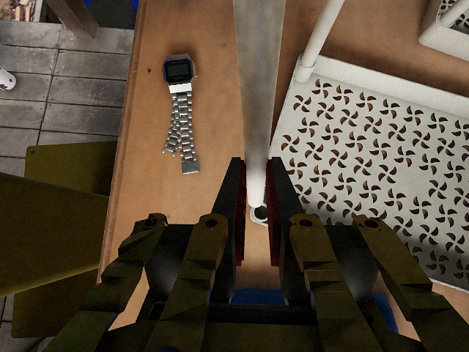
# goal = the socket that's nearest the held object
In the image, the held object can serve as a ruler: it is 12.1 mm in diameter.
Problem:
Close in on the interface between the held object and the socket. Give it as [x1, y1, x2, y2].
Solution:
[210, 150, 310, 250]
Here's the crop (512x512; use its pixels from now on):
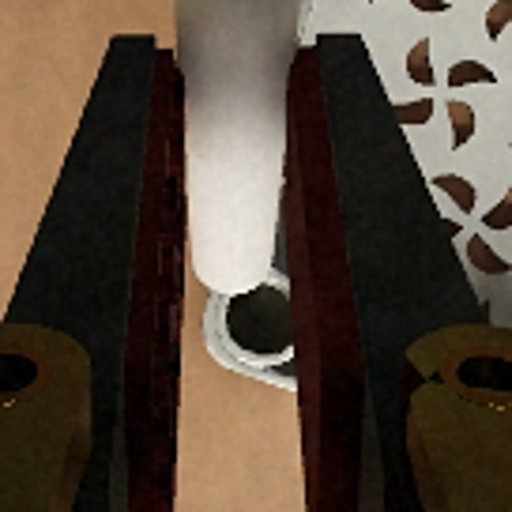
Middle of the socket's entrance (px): (263, 316)
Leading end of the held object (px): (232, 255)
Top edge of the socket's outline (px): (262, 278)
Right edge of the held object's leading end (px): (272, 255)
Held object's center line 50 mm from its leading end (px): (234, 130)
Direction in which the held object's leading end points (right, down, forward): [0.07, 0.38, 0.92]
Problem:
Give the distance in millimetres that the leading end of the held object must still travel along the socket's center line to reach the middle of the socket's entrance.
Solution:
Unclear when looking along the axis: roughly 14 to 38 mm. A side view would help.
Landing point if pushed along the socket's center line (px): (222, 267)
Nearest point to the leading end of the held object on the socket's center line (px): (277, 310)
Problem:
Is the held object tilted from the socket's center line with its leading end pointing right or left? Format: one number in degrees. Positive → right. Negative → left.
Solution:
+3.7
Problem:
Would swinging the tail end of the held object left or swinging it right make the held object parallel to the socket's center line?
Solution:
Right
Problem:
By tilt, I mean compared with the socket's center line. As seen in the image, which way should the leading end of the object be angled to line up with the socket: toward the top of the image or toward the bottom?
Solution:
top
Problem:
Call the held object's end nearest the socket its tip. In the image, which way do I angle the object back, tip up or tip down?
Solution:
Tip up
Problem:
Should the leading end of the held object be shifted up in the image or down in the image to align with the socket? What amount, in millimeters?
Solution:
Down, 8 mm
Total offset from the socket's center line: 11 mm
